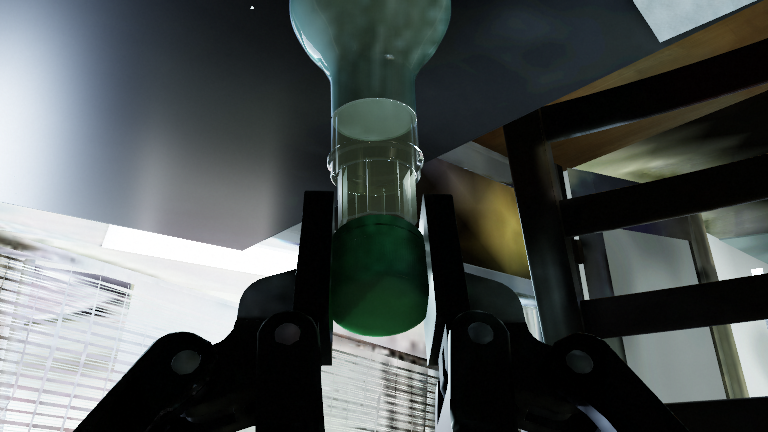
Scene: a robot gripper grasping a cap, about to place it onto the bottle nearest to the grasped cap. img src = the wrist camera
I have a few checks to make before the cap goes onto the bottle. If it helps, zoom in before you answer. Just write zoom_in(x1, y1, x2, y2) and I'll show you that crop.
zoom_in(300, 190, 460, 350)
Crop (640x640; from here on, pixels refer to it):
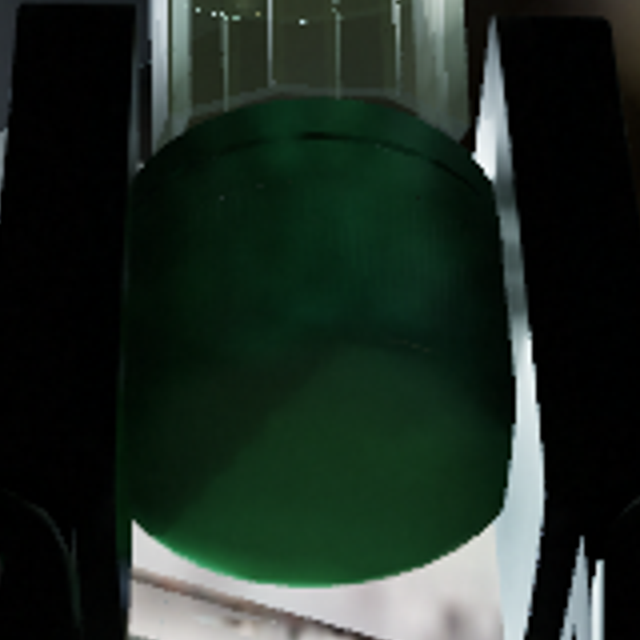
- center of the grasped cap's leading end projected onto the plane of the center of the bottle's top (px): (307, 145)
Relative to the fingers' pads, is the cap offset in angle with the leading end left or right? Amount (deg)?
0.0°
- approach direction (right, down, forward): [-0.03, -0.93, 0.36]
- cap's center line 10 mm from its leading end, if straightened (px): (314, 393)
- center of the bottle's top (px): (309, 142)
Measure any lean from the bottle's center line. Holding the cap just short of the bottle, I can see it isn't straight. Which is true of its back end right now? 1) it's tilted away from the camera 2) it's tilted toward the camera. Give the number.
2
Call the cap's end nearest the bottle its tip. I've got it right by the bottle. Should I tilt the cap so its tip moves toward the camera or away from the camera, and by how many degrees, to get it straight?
Tip toward the camera, 26.2°
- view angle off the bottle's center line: 69.9°
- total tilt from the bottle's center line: 26.2°
